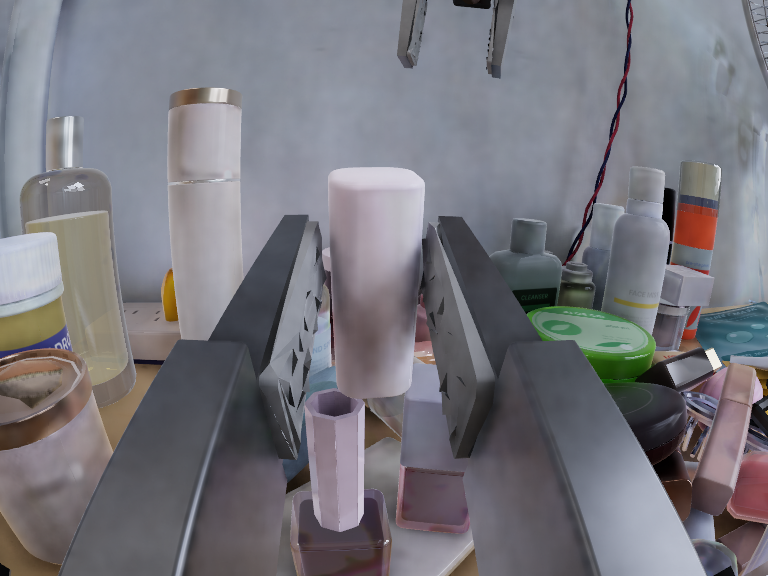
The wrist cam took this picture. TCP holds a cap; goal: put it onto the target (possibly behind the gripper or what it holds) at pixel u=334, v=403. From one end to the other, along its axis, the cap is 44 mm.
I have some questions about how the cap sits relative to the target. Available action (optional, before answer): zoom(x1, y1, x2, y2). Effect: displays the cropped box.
zoom(220, 130, 560, 470)
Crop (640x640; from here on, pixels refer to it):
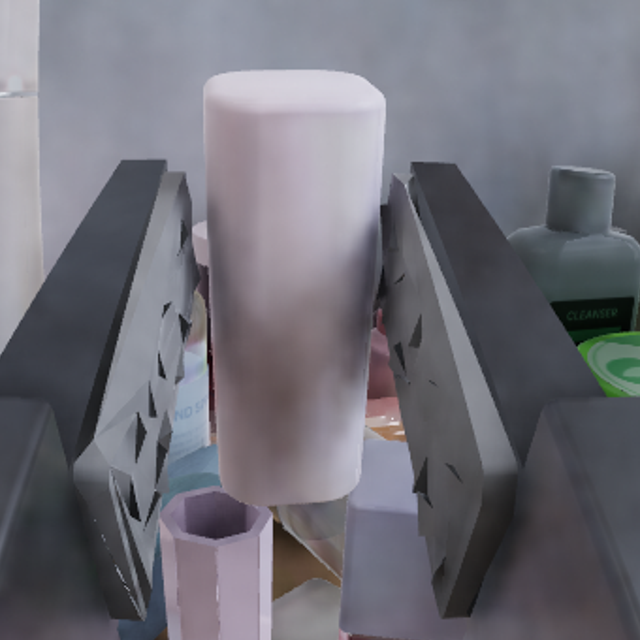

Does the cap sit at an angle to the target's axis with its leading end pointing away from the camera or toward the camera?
Away

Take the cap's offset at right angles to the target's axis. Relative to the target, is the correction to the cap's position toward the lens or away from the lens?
Away from the lens

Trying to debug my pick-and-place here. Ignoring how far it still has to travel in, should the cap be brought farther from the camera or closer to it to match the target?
Farther

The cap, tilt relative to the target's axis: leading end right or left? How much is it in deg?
Right, 1.3°

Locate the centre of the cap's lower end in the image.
[287, 459]

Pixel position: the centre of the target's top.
[215, 514]

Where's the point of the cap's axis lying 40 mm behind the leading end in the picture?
[290, 119]

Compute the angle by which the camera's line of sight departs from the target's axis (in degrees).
57.3°

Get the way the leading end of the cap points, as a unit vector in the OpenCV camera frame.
[-0.02, 0.89, 0.45]

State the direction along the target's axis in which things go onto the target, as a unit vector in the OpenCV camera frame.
[-0.03, 0.96, 0.27]

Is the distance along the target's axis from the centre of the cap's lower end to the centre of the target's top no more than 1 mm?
No

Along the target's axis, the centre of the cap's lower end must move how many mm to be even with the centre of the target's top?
9.1 mm

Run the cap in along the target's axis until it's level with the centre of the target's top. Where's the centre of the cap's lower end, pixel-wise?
[285, 523]

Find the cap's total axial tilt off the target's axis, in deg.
11.3°
